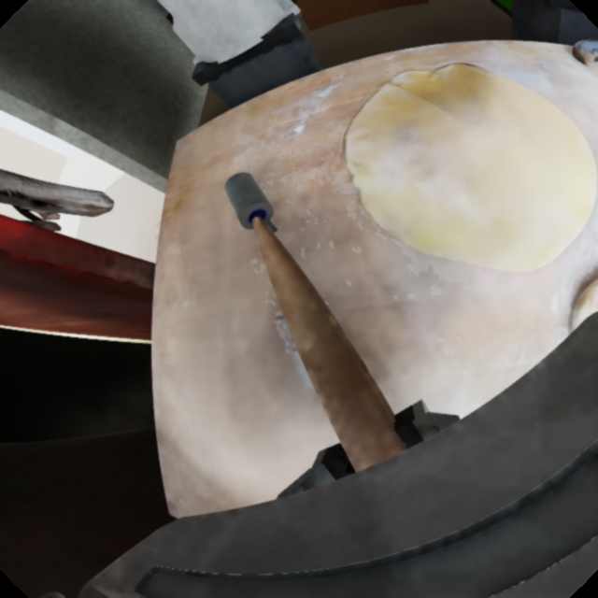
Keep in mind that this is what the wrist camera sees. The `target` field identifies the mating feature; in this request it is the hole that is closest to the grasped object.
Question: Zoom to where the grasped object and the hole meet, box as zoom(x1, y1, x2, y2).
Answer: zoom(210, 190, 310, 290)
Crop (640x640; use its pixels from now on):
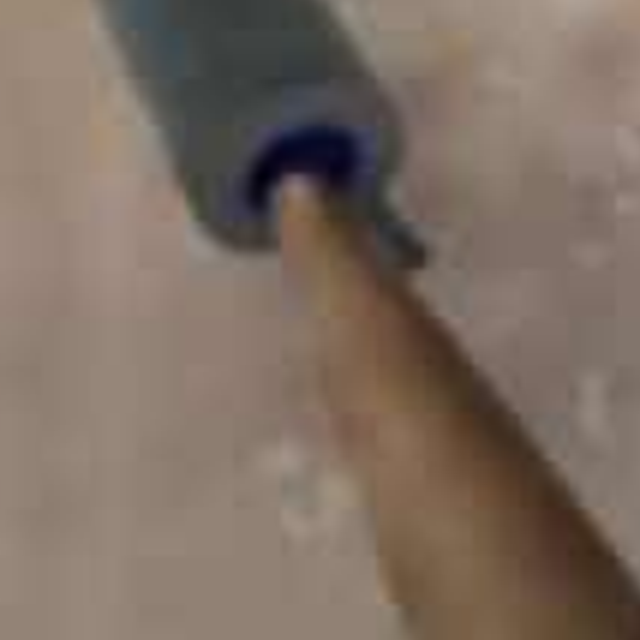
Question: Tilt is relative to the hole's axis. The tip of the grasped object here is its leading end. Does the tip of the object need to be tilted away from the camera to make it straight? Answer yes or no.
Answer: no
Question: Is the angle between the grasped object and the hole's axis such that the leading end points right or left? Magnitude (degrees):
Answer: Right, 1 degree
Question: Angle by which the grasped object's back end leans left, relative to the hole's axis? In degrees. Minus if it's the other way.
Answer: +1
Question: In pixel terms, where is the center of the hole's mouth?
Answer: [302, 172]
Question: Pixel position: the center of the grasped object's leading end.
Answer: [292, 187]
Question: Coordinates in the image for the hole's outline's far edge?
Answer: [320, 205]
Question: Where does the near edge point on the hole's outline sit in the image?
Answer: [283, 138]
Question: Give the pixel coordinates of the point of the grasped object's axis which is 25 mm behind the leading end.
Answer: [383, 357]
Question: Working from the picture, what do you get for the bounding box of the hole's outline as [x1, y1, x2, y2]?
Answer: [246, 127, 357, 216]
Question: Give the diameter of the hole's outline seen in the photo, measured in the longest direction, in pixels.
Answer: 120 px
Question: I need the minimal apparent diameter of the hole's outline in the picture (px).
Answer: 76 px
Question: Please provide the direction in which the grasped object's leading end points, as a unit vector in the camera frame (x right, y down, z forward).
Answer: [-0.43, -0.80, 0.42]
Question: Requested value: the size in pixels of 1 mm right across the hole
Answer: 9.7
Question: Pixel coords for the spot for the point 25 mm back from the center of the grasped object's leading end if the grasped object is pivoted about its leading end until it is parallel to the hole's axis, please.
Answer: [392, 363]
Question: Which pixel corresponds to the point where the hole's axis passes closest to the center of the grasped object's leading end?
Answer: [313, 191]
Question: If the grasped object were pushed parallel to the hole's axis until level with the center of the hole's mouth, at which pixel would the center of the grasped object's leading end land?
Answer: [281, 168]
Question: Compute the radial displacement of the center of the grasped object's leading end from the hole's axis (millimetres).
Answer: 2.8 mm
